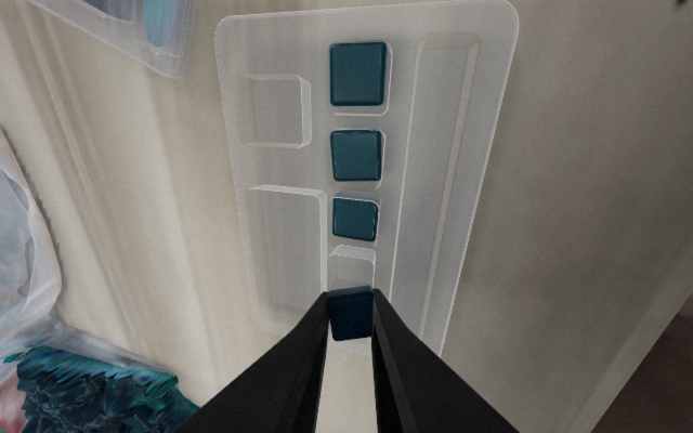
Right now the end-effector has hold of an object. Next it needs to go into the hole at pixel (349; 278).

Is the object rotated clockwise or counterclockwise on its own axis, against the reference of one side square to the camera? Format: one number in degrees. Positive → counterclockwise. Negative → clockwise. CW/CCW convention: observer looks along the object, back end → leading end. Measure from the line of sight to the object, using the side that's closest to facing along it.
7

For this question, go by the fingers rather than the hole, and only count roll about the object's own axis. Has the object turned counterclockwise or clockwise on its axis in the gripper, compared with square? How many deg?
10° counterclockwise

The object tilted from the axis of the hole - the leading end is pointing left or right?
Left

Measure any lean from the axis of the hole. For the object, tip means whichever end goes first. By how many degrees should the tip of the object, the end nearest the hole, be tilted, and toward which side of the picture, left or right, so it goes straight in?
9° to the right

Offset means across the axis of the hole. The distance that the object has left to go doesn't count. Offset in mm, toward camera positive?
-8 mm

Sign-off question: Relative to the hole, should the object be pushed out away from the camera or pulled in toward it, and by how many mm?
In toward the camera, 8 mm

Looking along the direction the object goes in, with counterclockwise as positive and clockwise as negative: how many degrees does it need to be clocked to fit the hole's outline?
-12°

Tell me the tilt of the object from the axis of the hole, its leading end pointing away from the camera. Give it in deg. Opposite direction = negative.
17

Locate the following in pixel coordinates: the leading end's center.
(352, 306)

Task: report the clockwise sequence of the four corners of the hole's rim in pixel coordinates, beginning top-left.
(327, 253), (374, 261), (371, 302), (327, 293)

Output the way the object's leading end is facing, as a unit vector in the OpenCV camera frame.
[0.01, -0.14, 0.99]

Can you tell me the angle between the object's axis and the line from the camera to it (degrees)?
28

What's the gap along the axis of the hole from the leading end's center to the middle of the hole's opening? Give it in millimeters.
7 mm

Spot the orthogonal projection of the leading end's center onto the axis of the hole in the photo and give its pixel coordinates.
(345, 288)

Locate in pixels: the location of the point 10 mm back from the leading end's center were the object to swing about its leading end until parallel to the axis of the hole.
(347, 323)

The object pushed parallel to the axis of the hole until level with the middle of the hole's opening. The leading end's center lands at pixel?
(356, 296)
